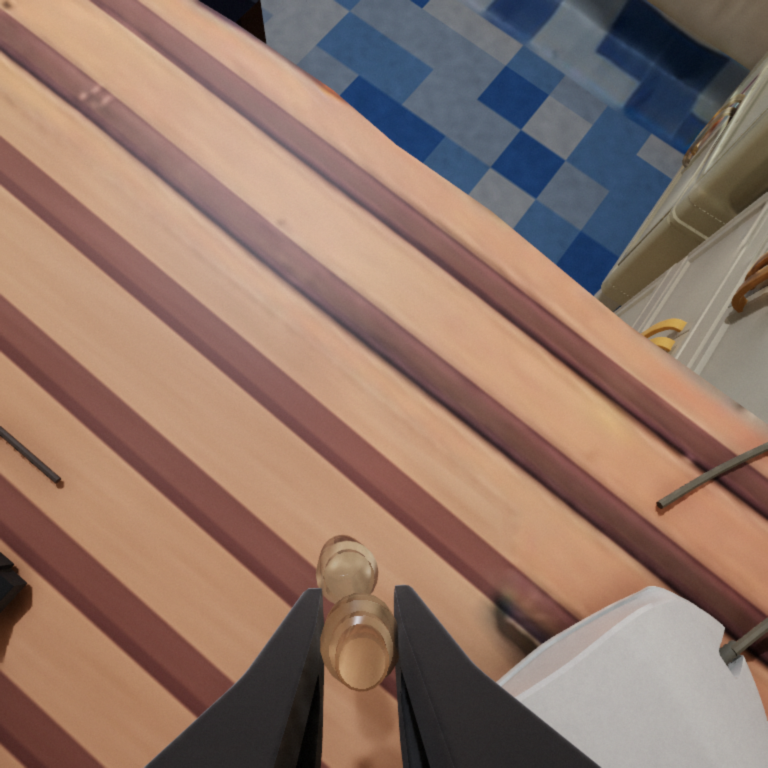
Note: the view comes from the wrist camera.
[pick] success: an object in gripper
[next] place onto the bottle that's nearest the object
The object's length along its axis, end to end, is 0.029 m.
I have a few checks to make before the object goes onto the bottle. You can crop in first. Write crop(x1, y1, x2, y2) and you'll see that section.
crop(220, 450, 510, 740)
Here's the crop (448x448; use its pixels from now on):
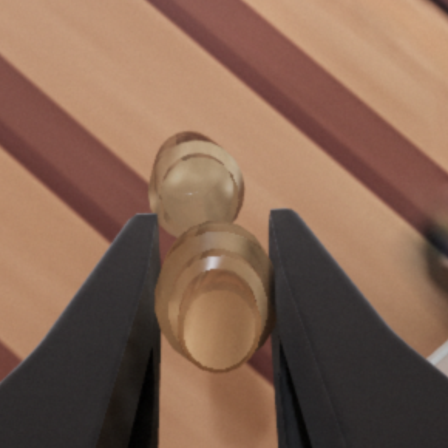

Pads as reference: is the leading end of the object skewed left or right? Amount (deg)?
Left, 0.1°

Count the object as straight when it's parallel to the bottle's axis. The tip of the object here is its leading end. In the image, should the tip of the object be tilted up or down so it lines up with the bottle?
up

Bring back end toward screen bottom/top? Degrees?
Toward screen bottom, 1.6°

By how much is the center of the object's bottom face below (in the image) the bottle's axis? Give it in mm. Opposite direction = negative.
9.3

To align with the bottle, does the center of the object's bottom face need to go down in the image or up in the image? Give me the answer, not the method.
Up

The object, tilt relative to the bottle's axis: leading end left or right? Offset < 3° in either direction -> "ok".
ok

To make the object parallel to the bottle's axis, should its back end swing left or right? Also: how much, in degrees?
Right, 2.2°

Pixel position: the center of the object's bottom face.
(216, 279)

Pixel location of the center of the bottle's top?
(199, 197)

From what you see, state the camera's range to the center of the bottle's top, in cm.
12.4 cm

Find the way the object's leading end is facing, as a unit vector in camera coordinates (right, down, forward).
[-0.05, 0.26, 0.96]

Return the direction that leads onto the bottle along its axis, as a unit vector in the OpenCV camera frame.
[-0.09, 0.23, 0.97]

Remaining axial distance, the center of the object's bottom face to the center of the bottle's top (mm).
Can't tell exactly when looking along the axis: about 2 to 16 mm. A look from the side would help.

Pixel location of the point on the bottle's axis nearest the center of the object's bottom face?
(200, 201)

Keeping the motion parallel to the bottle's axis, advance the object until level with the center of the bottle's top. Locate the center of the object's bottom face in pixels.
(214, 272)

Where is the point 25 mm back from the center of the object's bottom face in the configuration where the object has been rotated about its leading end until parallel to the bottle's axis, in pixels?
(228, 327)
